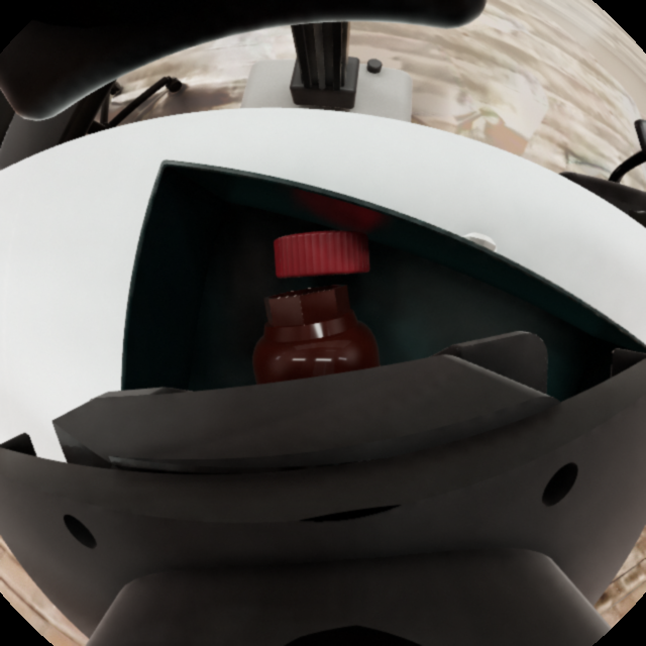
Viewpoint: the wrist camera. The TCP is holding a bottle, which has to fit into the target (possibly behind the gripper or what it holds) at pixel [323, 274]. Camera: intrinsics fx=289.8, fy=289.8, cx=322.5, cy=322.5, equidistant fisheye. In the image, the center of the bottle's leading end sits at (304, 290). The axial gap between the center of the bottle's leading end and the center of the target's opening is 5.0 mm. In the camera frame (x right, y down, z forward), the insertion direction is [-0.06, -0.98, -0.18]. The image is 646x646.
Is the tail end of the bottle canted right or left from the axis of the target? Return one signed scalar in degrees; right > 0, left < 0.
5
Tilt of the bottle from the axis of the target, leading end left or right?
Left
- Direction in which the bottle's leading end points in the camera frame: [-0.15, -0.97, -0.18]
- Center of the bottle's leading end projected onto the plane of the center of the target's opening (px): (303, 276)
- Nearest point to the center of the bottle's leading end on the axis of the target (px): (324, 288)
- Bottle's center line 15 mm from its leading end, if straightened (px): (307, 333)
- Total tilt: 5°
